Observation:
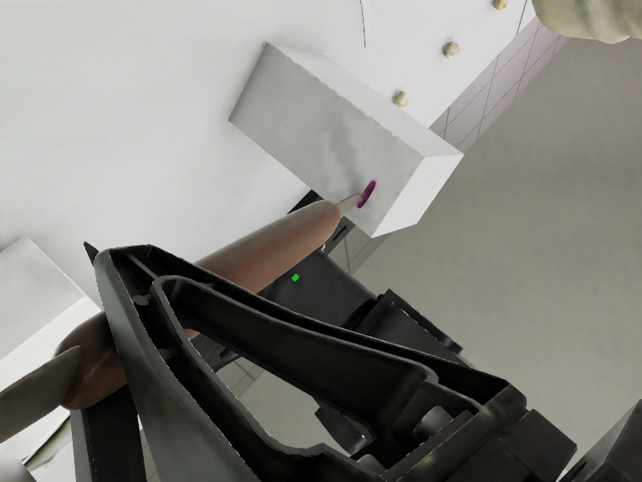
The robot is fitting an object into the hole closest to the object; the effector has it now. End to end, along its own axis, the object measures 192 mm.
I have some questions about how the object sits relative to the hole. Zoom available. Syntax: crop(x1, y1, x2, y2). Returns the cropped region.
crop(310, 140, 420, 250)
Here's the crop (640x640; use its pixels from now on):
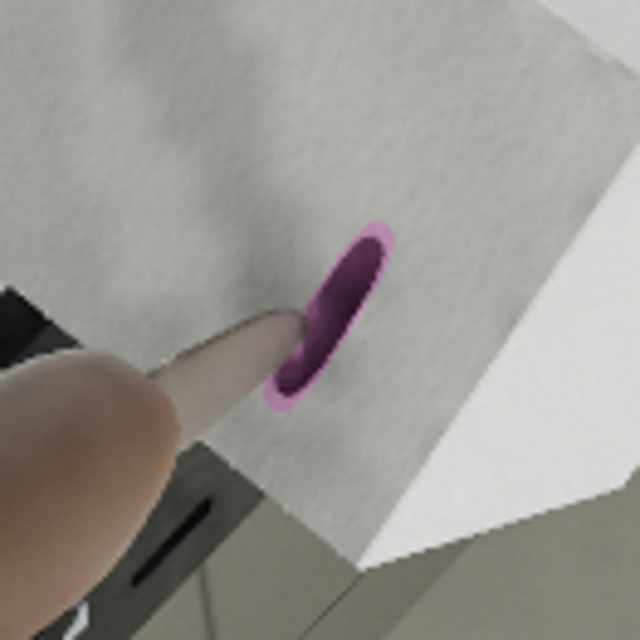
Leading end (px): (298, 335)
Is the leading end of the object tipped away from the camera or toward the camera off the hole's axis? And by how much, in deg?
7.4° away
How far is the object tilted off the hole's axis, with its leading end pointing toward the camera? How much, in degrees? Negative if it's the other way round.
-7.4
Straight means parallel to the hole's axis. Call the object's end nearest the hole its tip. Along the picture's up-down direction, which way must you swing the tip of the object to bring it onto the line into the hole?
Downward
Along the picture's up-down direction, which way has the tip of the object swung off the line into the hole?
Upward
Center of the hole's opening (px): (328, 317)
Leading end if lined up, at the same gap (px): (328, 317)
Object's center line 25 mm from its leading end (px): (185, 403)
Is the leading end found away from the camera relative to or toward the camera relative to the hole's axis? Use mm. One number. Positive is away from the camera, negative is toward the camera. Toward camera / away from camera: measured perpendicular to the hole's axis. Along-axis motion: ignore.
2.5
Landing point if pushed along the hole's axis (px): (299, 335)
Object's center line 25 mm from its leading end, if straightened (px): (132, 365)
